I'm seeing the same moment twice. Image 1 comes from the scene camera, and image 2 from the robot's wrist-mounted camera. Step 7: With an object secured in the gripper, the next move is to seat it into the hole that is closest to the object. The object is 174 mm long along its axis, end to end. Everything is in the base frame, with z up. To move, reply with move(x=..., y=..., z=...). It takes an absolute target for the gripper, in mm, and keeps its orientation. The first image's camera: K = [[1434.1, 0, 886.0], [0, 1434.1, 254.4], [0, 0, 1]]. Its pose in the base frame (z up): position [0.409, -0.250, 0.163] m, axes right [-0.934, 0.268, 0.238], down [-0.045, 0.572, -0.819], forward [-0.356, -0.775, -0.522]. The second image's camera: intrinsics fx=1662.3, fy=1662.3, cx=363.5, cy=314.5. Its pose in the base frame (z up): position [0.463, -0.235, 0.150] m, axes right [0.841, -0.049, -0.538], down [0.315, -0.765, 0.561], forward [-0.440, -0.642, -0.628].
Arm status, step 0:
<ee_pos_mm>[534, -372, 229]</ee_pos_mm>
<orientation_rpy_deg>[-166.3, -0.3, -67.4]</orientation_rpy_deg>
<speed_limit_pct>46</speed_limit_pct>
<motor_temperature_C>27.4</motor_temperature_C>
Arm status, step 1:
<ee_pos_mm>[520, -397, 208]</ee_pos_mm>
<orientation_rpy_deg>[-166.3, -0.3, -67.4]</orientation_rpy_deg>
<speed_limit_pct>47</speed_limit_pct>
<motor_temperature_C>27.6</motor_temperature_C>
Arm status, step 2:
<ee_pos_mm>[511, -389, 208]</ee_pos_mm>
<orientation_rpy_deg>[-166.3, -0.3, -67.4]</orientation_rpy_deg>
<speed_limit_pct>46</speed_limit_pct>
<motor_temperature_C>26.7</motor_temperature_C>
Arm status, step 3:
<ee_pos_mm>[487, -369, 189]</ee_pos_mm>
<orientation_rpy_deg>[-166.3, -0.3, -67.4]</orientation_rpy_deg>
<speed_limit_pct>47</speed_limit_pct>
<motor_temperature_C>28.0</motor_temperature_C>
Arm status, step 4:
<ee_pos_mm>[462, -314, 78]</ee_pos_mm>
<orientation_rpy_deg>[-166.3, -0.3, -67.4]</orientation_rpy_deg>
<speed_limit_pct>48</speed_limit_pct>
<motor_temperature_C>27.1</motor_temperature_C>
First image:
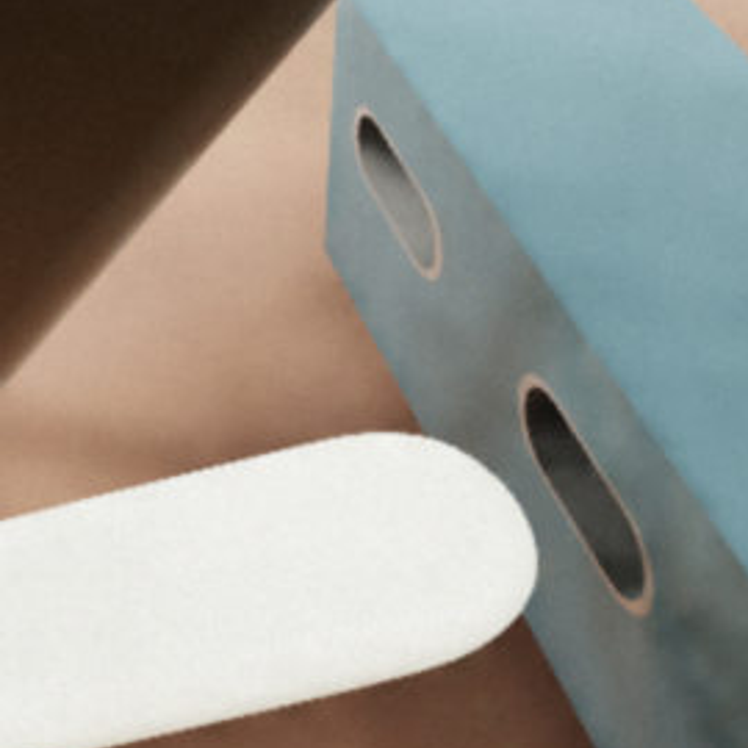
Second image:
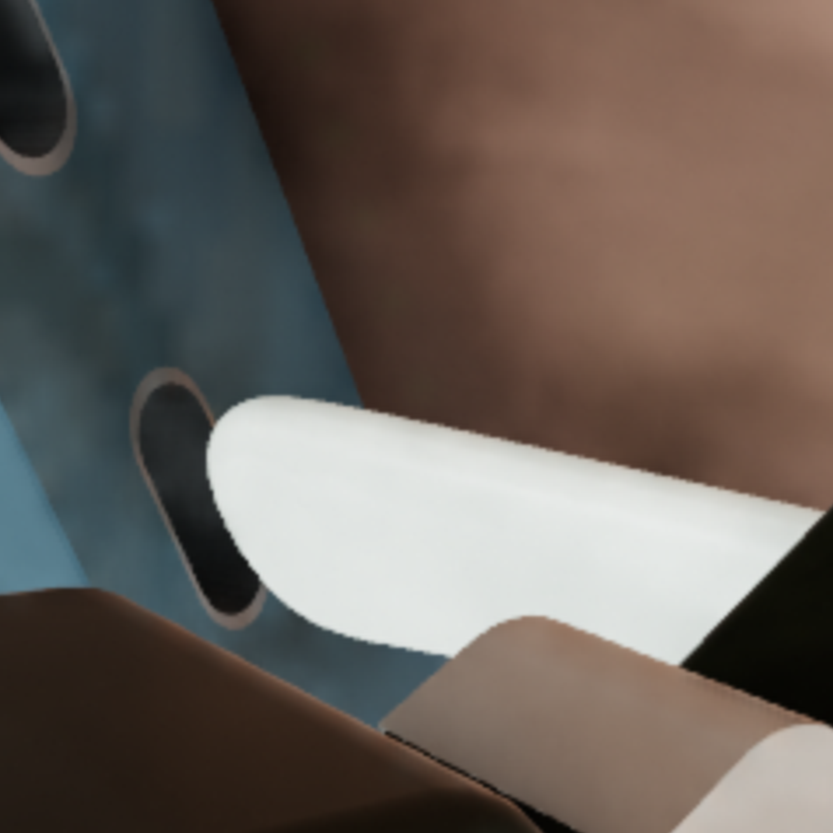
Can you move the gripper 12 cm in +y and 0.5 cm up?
move(x=462, y=-194, z=83)
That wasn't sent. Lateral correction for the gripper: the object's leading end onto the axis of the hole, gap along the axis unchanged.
move(x=463, y=-317, z=75)
